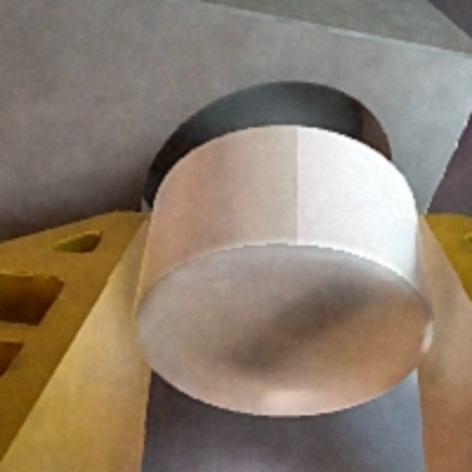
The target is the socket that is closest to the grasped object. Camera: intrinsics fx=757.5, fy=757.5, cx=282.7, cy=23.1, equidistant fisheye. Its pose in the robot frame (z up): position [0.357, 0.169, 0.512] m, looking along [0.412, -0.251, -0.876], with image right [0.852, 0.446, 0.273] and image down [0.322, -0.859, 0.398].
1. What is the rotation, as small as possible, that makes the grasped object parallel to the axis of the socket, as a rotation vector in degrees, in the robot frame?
[-13, 11, 0]
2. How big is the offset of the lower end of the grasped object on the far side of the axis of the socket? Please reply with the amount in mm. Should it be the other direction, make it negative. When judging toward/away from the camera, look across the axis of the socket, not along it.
-1
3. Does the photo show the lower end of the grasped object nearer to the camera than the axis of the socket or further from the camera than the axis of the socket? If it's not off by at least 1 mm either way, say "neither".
neither
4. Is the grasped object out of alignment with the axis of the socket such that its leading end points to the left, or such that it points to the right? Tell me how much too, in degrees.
right, 18°
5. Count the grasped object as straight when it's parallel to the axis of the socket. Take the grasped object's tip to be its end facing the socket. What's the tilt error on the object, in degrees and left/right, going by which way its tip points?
18° right
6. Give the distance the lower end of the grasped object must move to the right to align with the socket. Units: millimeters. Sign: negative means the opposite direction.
0
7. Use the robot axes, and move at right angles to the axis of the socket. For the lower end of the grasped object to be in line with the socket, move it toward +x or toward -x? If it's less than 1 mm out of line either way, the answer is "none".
none
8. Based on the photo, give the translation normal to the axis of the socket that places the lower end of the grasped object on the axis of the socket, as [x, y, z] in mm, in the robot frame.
[0.4, -0.3, 0.0]
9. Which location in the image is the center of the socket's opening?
(271, 196)
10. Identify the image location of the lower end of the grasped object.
(284, 224)
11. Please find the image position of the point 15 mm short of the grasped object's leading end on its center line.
(283, 314)
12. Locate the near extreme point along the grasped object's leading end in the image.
(240, 127)
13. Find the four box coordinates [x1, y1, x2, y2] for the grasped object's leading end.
[153, 123, 415, 304]
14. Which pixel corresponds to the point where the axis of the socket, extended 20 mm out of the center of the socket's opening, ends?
(315, 292)
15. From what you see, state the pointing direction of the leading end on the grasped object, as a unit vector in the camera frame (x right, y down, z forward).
[0.01, -0.51, 0.86]
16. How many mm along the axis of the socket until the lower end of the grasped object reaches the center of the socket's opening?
7 mm
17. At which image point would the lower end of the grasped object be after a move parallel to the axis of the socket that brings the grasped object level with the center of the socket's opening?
(270, 193)
